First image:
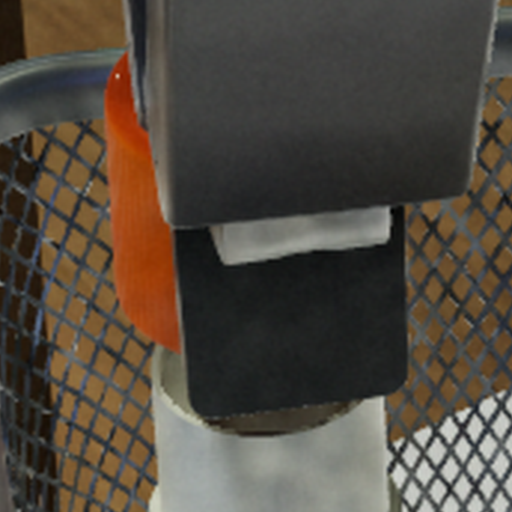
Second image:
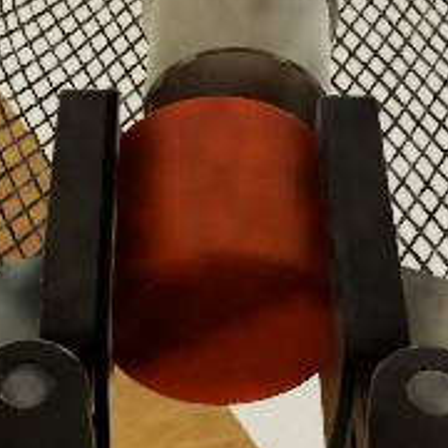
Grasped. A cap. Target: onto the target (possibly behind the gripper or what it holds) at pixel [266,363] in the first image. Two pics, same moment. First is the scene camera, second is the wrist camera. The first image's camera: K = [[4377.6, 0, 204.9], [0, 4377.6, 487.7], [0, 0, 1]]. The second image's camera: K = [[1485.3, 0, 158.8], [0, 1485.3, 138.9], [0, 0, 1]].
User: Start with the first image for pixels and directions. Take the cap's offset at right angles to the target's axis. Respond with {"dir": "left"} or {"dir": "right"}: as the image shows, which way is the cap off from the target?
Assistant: {"dir": "left"}

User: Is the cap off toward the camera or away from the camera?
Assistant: away from the camera

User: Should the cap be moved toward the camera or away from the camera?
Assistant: toward the camera

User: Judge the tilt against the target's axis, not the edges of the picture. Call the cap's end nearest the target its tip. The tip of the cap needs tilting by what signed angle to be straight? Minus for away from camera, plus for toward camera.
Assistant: +3°

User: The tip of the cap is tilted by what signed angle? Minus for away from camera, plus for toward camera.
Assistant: -3°
